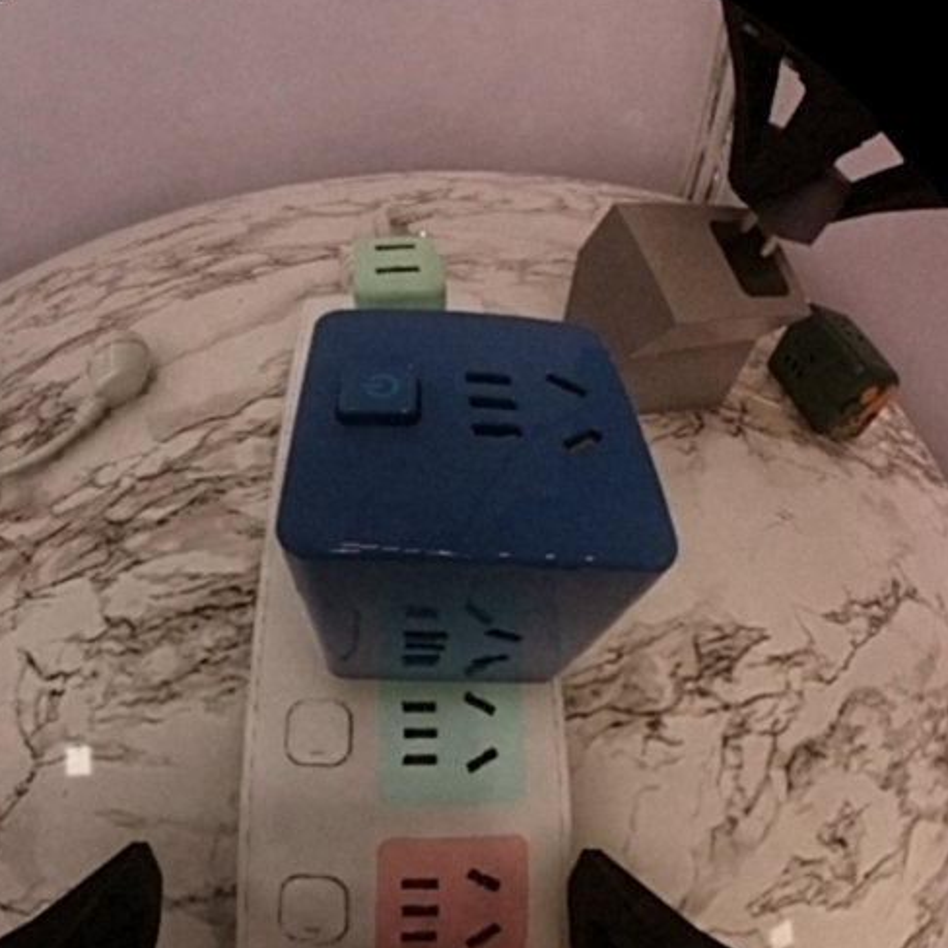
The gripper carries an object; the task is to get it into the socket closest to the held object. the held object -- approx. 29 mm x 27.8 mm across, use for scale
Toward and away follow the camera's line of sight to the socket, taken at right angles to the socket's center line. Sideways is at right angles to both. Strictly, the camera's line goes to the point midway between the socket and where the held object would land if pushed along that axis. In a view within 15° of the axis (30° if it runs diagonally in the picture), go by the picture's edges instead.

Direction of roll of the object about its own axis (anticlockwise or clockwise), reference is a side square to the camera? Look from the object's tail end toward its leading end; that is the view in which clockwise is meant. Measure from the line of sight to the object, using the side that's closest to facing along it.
clockwise
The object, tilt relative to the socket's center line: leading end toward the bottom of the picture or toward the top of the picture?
down
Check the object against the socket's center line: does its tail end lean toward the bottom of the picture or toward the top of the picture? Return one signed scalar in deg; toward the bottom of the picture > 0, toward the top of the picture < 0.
-14
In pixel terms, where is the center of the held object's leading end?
[752, 242]
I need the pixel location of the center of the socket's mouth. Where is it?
[751, 257]
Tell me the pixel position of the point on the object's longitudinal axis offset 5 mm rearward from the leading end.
[758, 234]
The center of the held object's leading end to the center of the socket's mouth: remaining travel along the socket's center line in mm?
4.9 mm
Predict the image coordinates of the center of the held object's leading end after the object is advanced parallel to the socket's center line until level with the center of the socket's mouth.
[745, 247]
